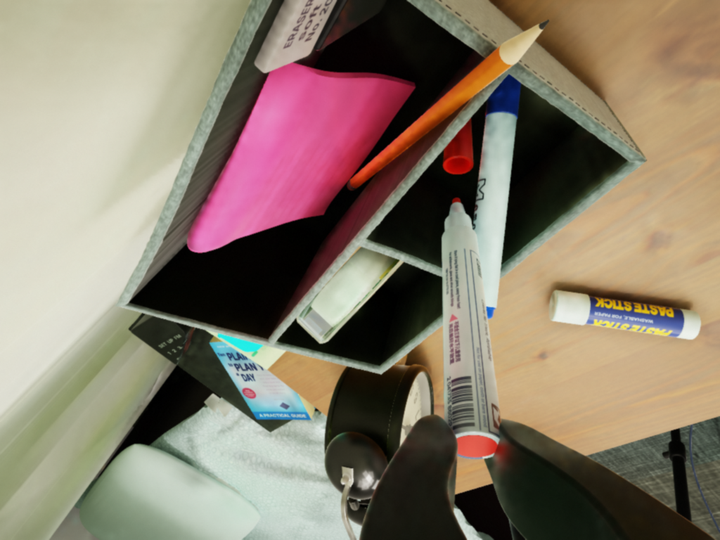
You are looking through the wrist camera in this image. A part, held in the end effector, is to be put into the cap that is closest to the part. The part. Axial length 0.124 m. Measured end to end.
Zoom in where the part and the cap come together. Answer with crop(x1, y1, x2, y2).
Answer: crop(380, 130, 520, 270)
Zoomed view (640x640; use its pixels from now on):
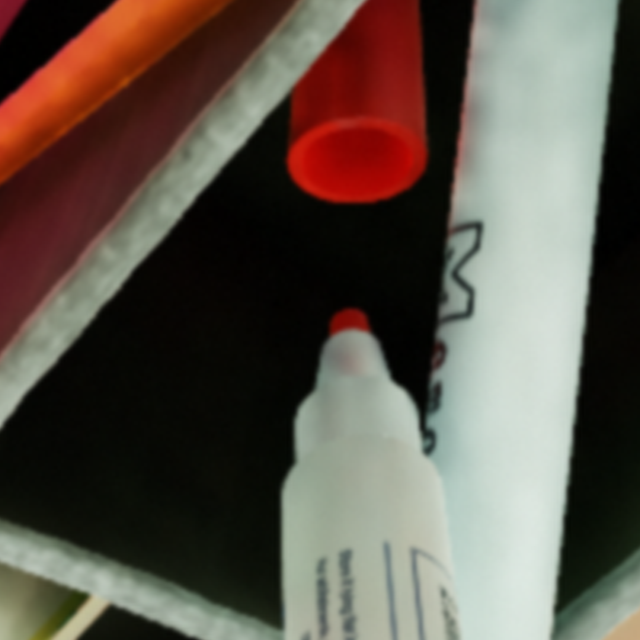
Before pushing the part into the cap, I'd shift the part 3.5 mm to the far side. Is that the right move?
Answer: No. Swing the part's back end 3 deg left and 22 deg to the far side, pivoting on its leading end. Then make that move, and slide it straight in.
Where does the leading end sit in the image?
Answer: (348, 320)
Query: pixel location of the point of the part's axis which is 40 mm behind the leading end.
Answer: (367, 571)
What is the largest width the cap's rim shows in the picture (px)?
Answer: 112 px
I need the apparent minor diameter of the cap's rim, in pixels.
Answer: 68 px
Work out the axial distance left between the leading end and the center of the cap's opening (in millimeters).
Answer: 23.0 mm
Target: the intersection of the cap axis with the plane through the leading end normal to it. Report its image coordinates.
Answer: (354, 338)
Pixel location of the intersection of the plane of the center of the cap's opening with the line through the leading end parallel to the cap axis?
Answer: (351, 142)
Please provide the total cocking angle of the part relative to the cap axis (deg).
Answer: 22 deg
